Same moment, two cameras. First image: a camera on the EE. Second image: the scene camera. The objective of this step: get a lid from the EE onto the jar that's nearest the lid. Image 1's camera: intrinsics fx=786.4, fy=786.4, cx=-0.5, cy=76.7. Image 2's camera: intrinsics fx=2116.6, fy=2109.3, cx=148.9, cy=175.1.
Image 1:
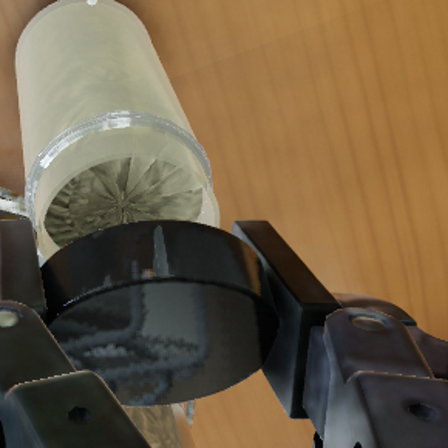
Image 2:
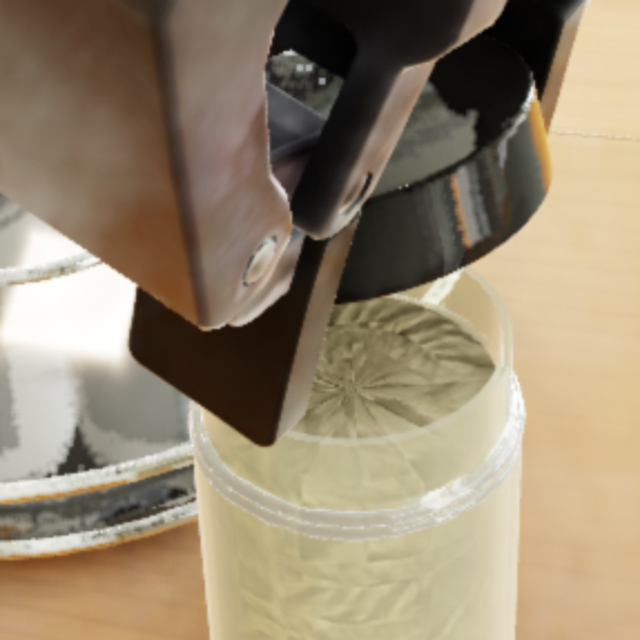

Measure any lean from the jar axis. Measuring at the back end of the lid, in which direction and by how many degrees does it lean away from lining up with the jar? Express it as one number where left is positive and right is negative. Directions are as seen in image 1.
+4°
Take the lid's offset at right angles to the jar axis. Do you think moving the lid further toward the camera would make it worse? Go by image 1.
Yes
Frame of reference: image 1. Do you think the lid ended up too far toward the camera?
Yes
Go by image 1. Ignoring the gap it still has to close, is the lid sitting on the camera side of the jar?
Yes
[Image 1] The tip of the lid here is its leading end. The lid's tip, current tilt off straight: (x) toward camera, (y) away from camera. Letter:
x
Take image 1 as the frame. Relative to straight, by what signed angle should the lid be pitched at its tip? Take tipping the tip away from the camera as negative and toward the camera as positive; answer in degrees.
-14°
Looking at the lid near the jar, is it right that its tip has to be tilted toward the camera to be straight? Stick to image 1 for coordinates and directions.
No
